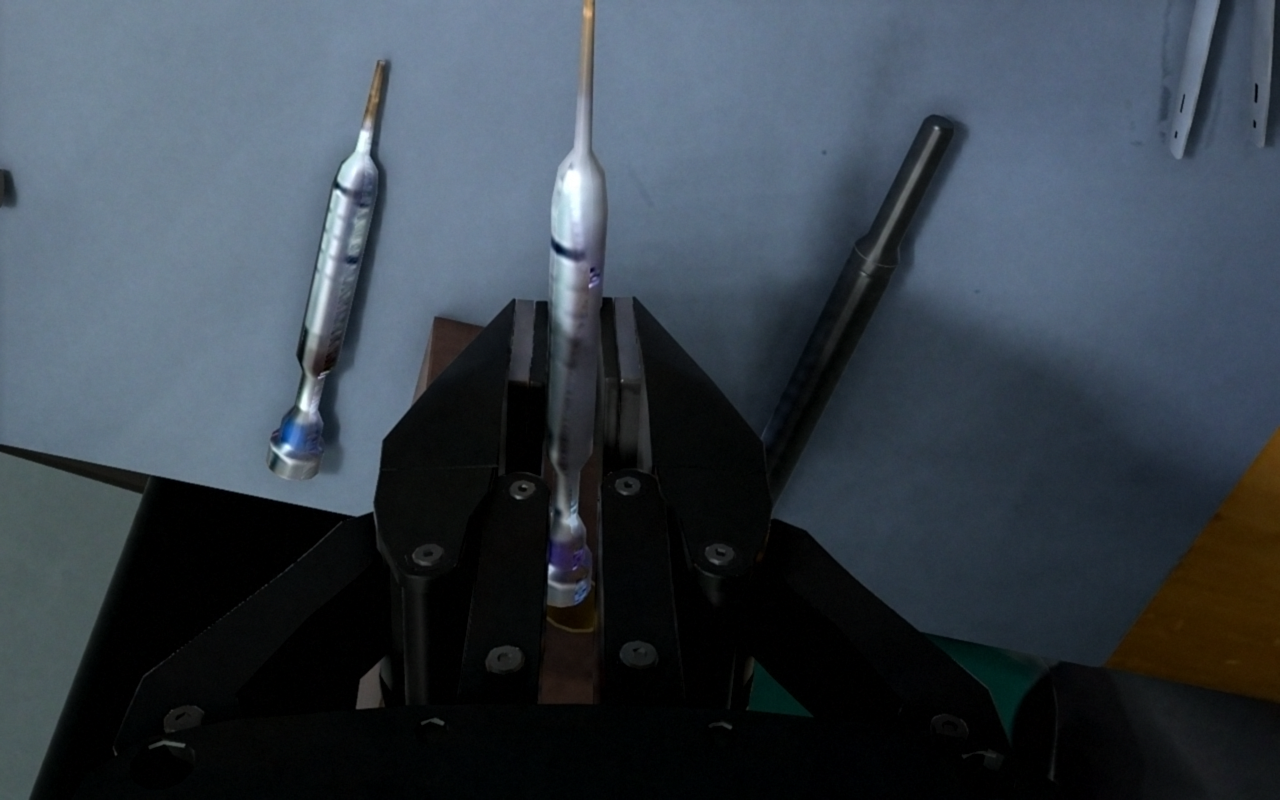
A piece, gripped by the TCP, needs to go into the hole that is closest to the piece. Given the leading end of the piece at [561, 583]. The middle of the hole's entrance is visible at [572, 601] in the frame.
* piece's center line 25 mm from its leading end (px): [565, 487]
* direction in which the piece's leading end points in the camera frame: [-0.07, 0.72, 0.69]
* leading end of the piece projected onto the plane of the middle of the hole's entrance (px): [555, 597]
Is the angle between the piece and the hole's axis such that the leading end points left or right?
right
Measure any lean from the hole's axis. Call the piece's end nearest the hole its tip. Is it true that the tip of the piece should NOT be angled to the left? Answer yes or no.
no
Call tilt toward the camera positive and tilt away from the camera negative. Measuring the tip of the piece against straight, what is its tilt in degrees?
-9°
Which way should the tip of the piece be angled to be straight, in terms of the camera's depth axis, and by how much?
Toward the camera, 9°
